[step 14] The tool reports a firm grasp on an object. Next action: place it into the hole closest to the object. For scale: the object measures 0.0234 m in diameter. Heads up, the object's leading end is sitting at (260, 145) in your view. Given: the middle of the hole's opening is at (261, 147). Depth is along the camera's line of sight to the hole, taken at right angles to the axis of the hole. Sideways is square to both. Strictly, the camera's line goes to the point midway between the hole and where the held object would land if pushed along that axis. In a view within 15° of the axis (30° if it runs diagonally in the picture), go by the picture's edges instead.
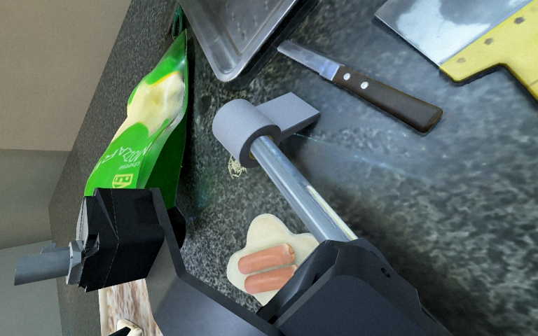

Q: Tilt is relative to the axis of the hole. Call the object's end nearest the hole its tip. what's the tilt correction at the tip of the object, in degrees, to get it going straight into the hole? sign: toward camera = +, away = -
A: +9°

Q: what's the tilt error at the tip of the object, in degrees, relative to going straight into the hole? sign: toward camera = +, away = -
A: -9°

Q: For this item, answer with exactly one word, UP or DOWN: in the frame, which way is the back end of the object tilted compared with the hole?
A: DOWN

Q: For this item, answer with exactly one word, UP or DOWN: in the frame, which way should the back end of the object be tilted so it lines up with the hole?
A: UP

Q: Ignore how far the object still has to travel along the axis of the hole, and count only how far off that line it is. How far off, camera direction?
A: 8.7 mm too close to the camera.

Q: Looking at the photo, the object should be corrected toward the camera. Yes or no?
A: No

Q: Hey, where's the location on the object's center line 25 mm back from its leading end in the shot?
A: (272, 160)

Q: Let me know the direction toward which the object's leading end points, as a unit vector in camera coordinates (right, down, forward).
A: [-0.49, -0.63, 0.61]

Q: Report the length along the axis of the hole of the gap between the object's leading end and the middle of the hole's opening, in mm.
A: 3.2

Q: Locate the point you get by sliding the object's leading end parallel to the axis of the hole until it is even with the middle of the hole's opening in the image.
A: (258, 143)
